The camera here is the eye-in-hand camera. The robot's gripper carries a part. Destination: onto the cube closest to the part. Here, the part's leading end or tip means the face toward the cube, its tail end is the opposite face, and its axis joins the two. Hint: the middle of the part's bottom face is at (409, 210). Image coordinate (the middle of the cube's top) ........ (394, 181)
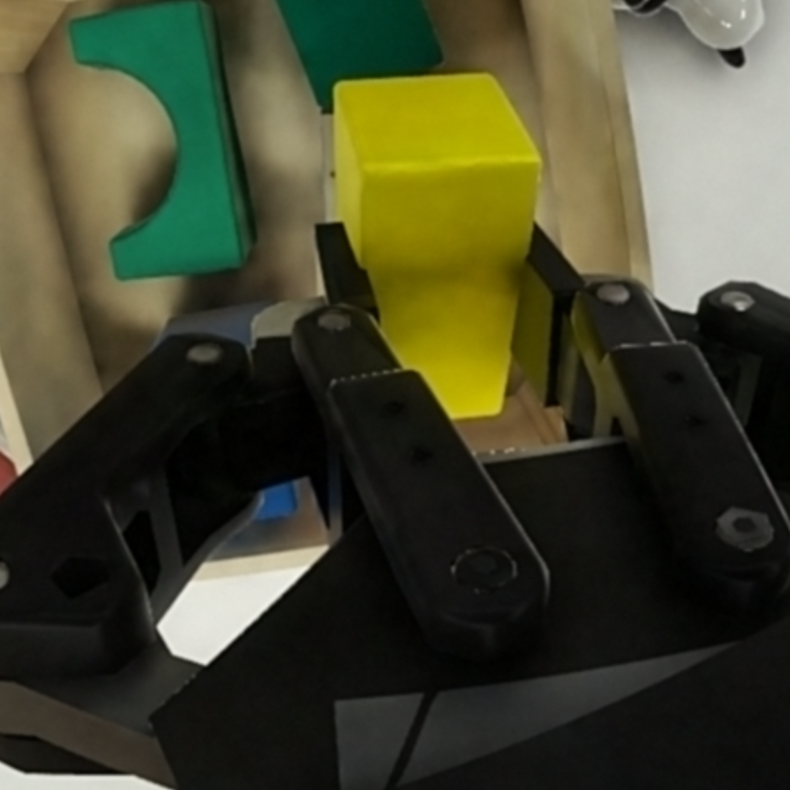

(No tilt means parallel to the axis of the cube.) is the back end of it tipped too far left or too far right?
right
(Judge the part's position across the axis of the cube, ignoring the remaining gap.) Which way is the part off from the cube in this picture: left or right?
right
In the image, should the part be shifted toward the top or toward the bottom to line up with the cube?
Toward the top
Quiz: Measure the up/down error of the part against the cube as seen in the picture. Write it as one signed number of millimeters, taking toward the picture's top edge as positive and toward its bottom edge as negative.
-3.5 mm
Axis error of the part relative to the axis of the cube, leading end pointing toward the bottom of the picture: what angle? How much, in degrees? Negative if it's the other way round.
-27
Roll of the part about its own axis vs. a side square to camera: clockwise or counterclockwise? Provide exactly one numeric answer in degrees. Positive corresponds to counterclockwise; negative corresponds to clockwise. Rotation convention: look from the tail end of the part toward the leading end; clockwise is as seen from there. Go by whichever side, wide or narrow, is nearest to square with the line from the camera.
-15
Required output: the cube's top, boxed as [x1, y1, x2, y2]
[319, 107, 466, 255]
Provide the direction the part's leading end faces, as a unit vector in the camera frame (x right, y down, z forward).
[-0.06, -0.62, 0.78]
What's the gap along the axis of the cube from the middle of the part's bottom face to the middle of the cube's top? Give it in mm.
Unclear from nearly end-on: roughly 3 to 24 mm. A side view would help.
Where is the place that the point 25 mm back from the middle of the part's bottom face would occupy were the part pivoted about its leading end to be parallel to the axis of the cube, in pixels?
(422, 234)
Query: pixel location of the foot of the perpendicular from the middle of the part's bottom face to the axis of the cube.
(401, 193)
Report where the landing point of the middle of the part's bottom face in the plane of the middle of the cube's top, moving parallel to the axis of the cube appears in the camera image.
(402, 198)
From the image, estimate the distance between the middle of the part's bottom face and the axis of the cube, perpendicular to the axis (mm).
3.9 mm
